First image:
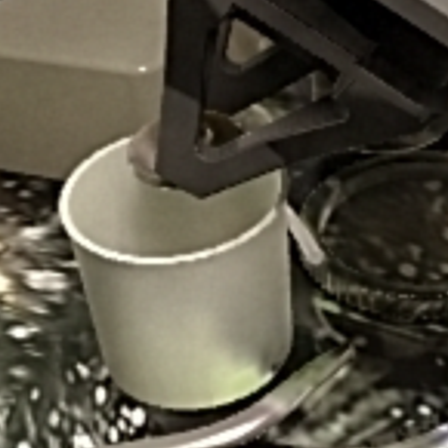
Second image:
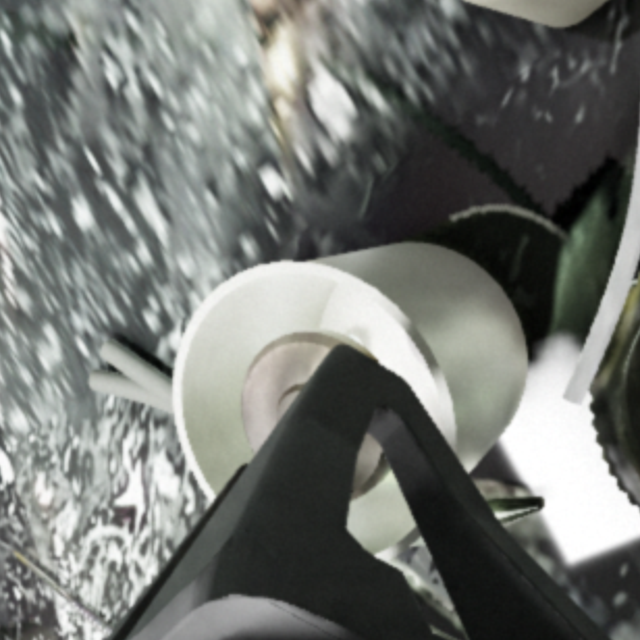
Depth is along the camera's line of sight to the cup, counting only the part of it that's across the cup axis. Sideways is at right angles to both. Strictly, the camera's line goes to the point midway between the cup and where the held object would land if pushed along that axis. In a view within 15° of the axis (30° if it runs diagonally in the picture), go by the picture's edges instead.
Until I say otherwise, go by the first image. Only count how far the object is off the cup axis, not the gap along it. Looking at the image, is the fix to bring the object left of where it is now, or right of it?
The fix is to bring it left.
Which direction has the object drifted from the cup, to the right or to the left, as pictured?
It has drifted to the right.
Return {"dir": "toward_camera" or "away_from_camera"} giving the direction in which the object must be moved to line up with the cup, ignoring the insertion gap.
{"dir": "toward_camera"}
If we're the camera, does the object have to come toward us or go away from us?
toward us
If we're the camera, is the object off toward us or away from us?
away from us
